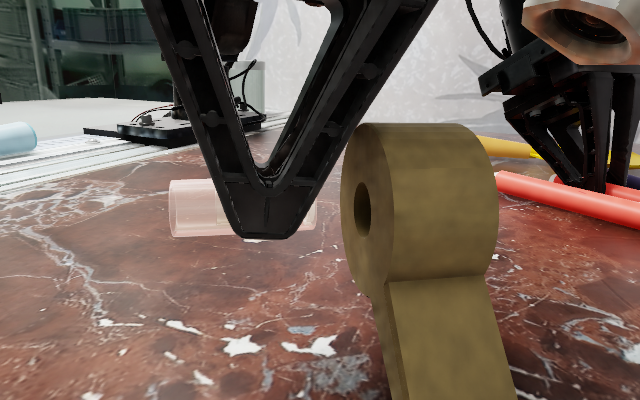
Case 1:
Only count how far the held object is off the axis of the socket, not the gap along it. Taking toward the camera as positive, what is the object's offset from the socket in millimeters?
-1.8 mm

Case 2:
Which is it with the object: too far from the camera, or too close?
Too far from the camera, 1.8 mm.

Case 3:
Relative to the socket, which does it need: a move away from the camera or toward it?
toward

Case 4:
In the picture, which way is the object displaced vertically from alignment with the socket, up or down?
Up

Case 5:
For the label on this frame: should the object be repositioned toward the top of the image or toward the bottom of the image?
Bottom
